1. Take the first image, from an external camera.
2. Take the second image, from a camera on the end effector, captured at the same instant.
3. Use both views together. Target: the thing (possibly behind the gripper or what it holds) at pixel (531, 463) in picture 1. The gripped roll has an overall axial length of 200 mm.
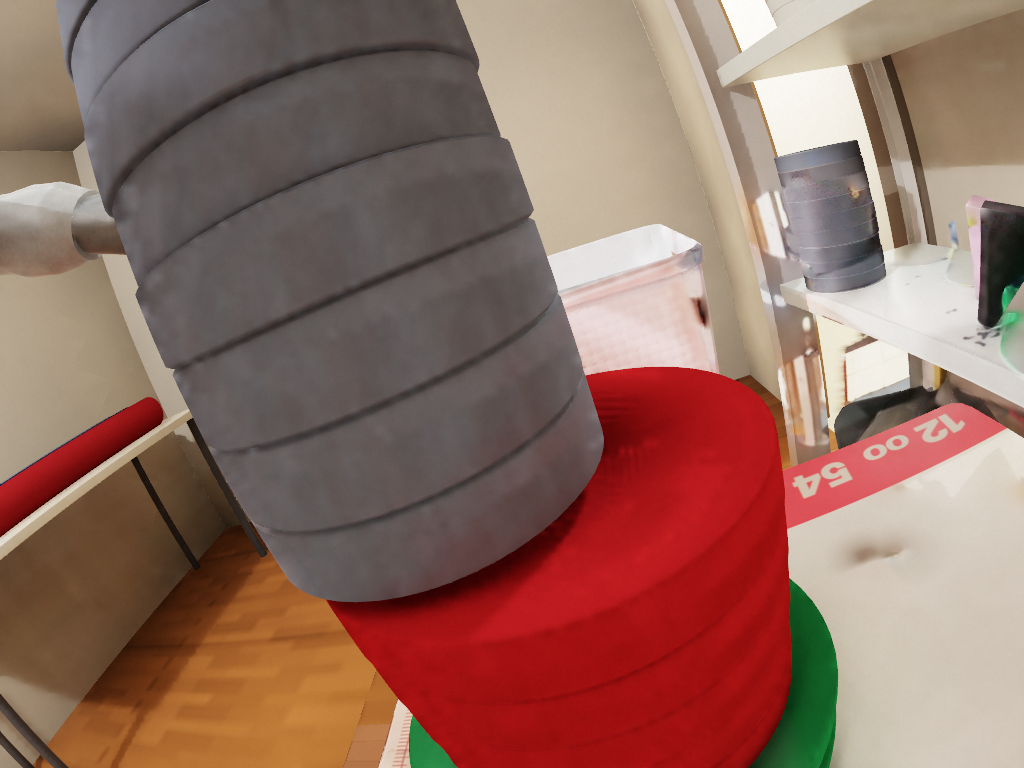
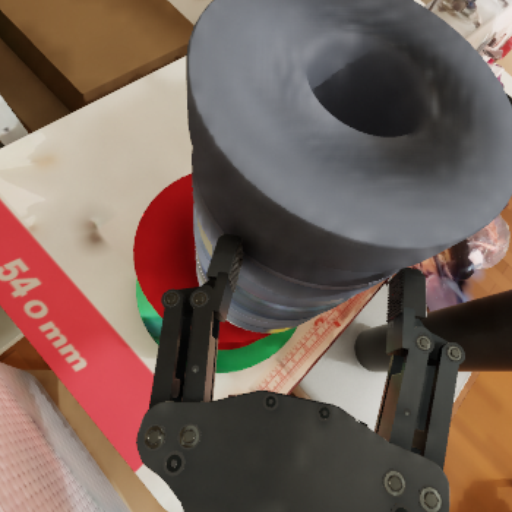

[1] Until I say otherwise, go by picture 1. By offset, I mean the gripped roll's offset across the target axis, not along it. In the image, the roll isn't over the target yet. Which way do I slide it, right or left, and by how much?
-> Right, 34.8 mm
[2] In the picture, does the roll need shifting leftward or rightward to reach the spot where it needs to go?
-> It needs shifting rightward.
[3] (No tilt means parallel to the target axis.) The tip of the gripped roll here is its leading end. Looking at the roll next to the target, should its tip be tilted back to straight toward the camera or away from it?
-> Its tip should be tilted back toward the camera.
